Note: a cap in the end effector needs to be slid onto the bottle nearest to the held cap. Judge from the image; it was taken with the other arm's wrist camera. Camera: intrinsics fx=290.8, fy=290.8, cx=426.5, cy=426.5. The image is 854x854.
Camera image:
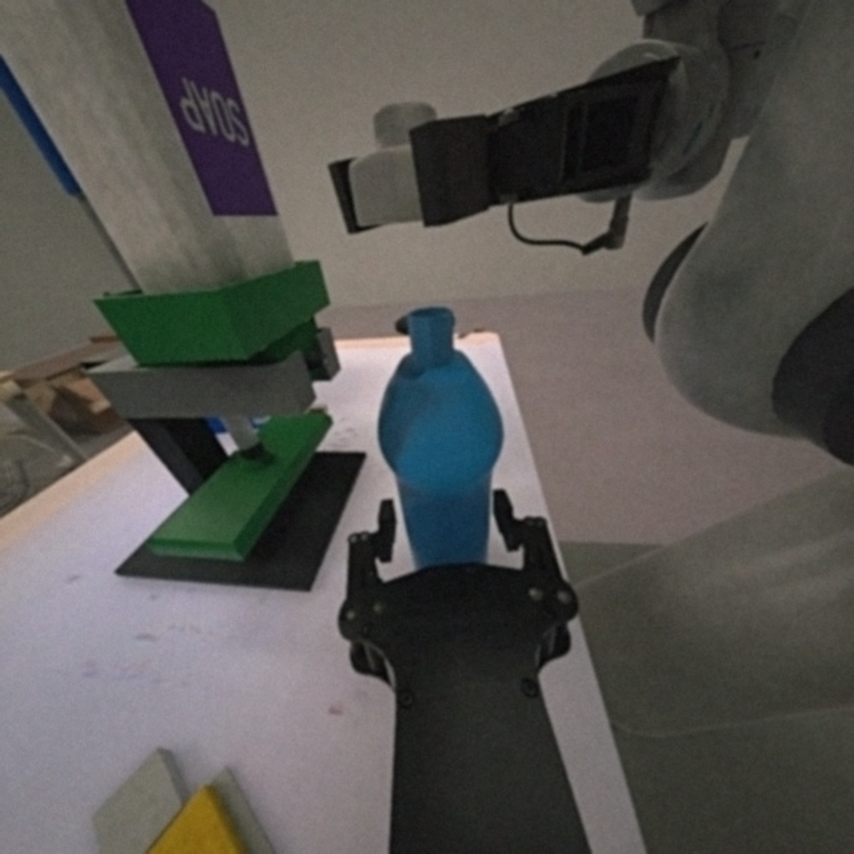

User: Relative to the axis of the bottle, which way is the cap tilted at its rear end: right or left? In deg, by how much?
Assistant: 0°
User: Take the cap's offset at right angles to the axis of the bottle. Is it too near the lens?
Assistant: Yes
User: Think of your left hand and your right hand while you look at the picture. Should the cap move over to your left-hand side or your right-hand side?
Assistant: It should move over to the right-hand side.
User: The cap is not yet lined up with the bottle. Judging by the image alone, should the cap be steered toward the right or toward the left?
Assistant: Toward the right
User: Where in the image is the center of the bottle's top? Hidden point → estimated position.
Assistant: (429, 312)
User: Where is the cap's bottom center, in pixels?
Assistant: (412, 221)
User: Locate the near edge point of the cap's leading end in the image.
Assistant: (411, 221)
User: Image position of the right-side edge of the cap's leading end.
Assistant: (466, 216)
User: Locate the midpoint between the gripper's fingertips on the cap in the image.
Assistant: (388, 188)
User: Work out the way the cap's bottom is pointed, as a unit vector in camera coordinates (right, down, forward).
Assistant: [0.08, 0.82, 0.57]
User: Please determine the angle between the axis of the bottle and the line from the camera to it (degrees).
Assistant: 76°
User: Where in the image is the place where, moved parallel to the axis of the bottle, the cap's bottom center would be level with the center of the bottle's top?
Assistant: (421, 319)
